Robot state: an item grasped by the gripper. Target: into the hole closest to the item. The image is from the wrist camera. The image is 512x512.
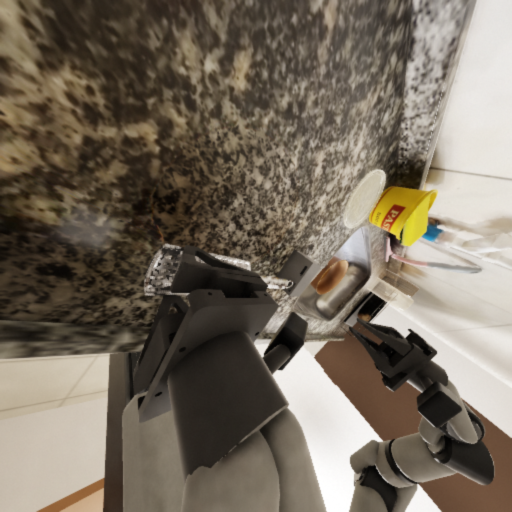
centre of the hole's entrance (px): [291, 287]
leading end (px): [292, 284]
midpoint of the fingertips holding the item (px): [180, 271]
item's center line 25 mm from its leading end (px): [284, 283]
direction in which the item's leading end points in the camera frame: [0.71, 0.18, 0.68]
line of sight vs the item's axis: 33°
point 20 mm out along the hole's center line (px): [286, 286]
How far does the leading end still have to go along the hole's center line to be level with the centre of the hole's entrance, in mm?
Hard to tell from this far: roughly 0 to 18 mm. A closer look would help.
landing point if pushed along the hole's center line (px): [292, 284]
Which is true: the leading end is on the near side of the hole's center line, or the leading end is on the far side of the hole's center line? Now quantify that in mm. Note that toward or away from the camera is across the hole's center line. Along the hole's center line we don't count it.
Can't tell exactly from this view: probably between 3.0 mm to the near side and 7.0 mm to the far side. I'd look again from closer, or from another side.
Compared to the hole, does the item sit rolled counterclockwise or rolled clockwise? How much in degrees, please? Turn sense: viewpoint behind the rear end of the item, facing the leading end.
Hard to tell from this view: somewhere between 7° clockwise and 21° counterclockwise. I'd look again from closer, or from another side.
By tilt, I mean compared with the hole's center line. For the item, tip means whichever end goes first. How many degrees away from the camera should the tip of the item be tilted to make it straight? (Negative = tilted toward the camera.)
2°
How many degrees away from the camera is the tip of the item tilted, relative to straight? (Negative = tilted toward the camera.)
-2°
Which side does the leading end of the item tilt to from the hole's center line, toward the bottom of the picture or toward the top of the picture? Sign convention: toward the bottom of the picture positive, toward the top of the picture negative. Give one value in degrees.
-1
